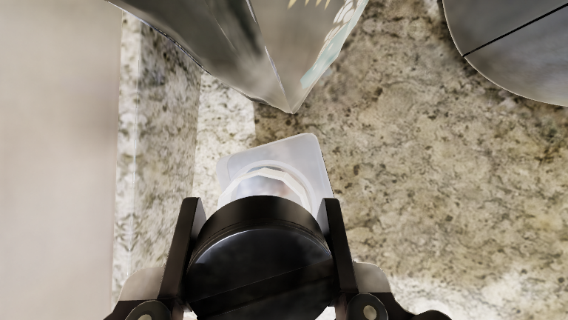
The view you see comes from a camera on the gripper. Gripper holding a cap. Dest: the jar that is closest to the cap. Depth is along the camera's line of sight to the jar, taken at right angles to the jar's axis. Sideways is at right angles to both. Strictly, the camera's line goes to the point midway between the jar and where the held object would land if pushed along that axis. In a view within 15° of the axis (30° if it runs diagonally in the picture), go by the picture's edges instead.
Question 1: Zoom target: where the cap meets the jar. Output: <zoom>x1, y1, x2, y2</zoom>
<zoom>150, 40, 430, 320</zoom>
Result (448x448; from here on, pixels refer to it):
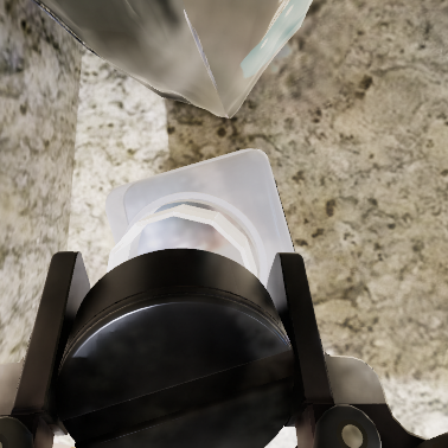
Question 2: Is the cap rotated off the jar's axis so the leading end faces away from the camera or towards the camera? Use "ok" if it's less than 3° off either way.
towards
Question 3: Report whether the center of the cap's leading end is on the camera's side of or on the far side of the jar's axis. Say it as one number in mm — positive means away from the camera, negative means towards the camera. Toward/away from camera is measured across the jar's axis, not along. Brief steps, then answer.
Leading end at [178, 336], jar at [177, 288]
Gap along the axis ≈ 16.4 mm
Pushed straight on, it lands at [189, 311]
Its miss has a component of 14.3 px away from the camera
Scale that way ≈ 3.14 px/mm
Offset = 14.3 / 3.14 = 4.6 mm
Final answer: 4.6
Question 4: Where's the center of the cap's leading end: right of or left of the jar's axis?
right
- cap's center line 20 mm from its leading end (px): [180, 399]
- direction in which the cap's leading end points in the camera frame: [-0.11, -0.35, 0.93]
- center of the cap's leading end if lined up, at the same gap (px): [164, 309]
